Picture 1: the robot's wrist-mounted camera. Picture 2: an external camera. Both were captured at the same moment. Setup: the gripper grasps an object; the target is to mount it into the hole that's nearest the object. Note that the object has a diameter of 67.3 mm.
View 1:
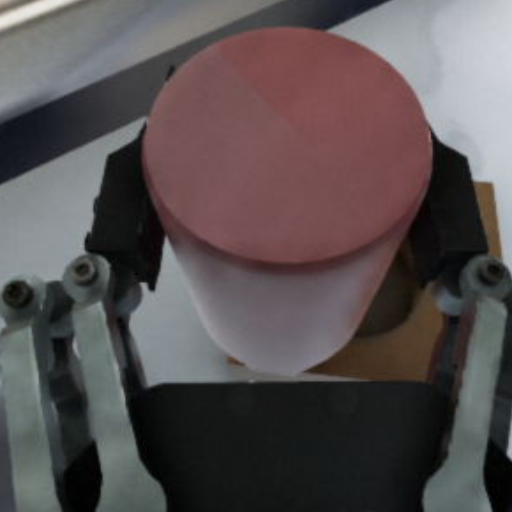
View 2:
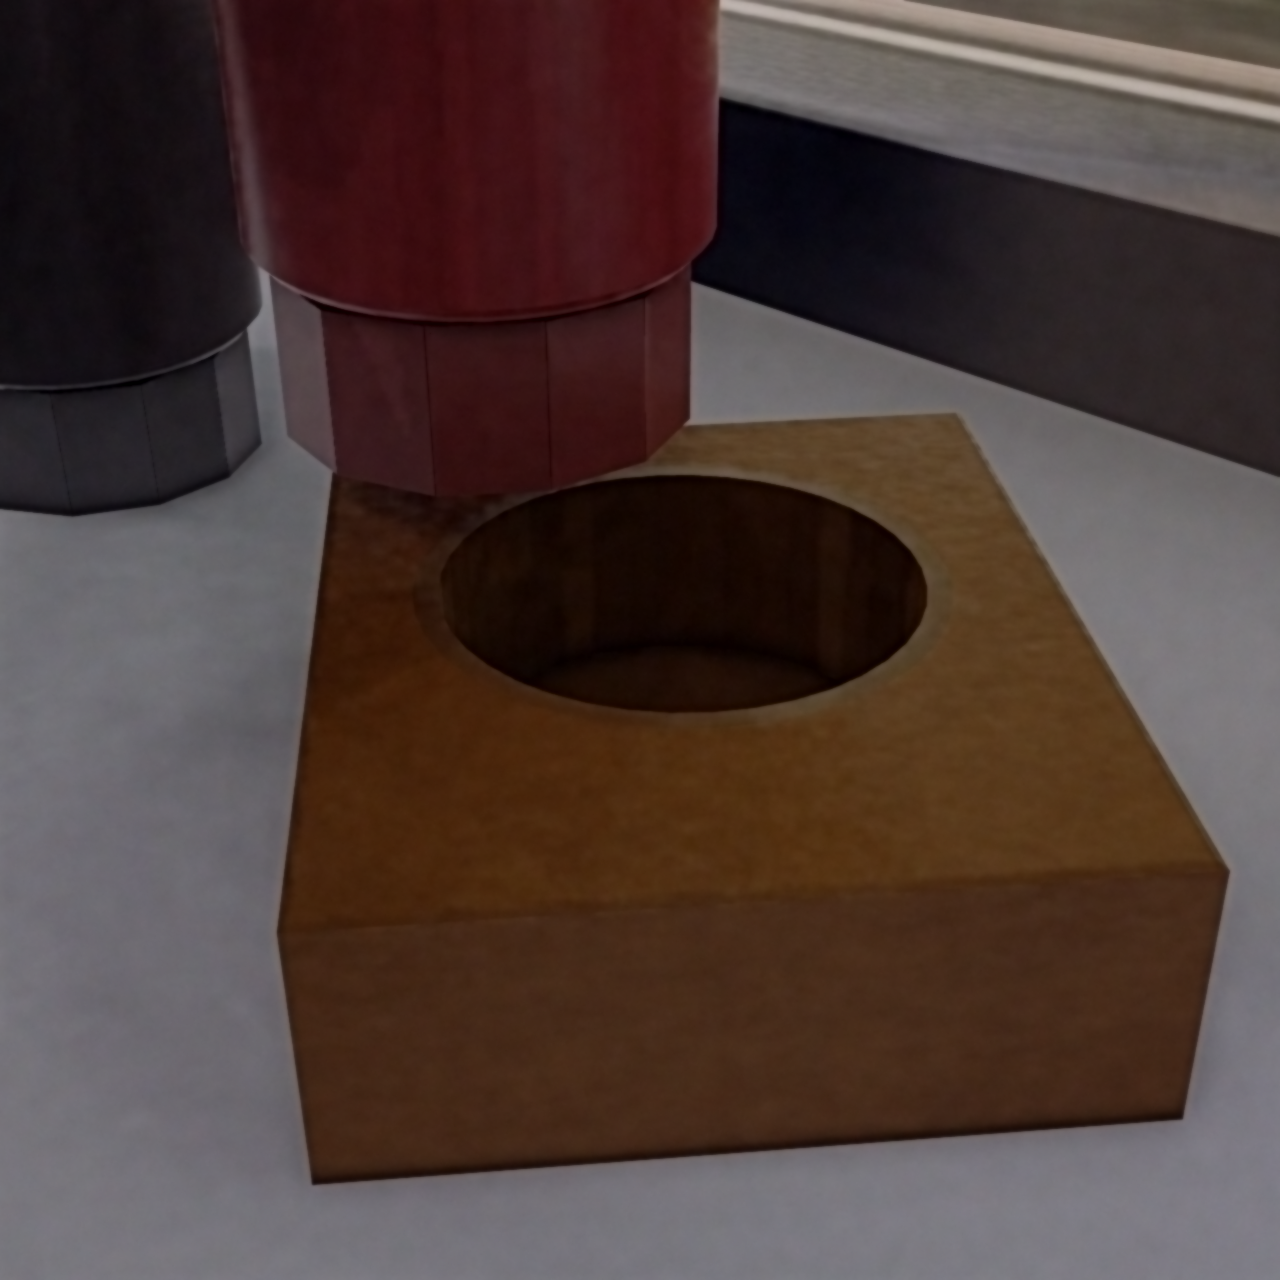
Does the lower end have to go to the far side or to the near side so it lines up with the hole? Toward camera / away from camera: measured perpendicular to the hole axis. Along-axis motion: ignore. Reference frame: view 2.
near side
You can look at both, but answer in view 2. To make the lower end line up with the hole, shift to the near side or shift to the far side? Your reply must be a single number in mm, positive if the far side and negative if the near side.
-31
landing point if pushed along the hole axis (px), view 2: (493, 487)
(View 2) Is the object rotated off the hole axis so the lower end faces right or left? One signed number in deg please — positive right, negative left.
-0.3
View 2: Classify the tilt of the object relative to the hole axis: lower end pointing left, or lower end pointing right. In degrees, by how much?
left, 0.3°
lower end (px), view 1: (281, 300)
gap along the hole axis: 14 mm
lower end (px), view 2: (489, 405)
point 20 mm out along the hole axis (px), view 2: (681, 449)
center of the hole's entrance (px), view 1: (355, 263)
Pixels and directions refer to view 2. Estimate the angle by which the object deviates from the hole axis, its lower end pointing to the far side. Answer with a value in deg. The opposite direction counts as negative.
0.7
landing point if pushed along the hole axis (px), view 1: (281, 309)
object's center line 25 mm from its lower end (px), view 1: (282, 281)
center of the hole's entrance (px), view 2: (681, 580)
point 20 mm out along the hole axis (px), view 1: (360, 247)
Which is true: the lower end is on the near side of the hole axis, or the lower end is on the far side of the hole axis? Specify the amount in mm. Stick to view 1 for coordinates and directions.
near side, 29 mm
